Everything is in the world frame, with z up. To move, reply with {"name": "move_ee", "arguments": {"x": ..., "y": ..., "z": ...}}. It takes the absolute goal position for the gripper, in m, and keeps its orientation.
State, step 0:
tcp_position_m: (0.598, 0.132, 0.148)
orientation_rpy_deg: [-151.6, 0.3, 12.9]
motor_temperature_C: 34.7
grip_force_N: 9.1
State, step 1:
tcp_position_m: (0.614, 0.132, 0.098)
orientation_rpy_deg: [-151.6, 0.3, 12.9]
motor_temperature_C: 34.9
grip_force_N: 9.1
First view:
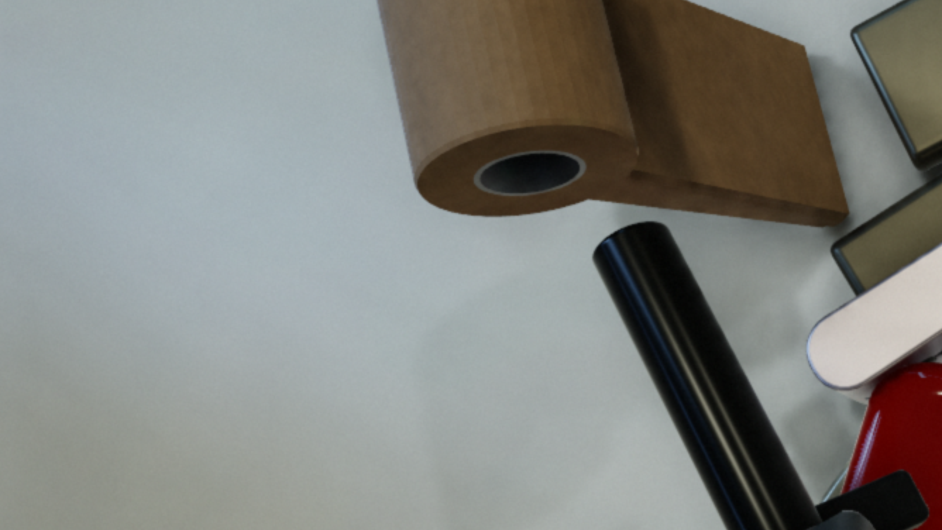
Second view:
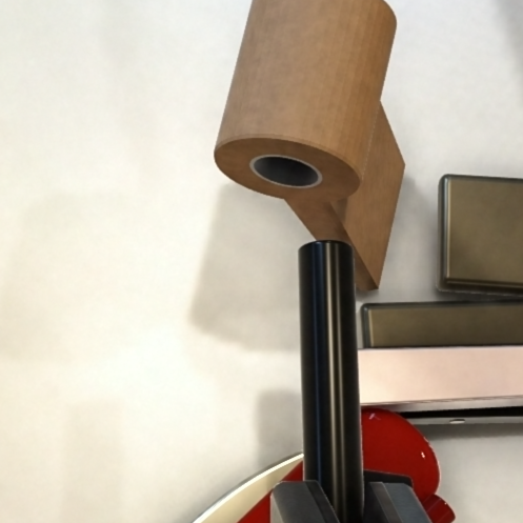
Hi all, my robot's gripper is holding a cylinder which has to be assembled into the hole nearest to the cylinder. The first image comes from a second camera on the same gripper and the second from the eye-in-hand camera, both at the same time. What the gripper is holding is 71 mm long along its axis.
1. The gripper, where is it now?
(0.614, 0.132, 0.098)
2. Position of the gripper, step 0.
(0.598, 0.132, 0.148)
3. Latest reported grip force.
9.1 N
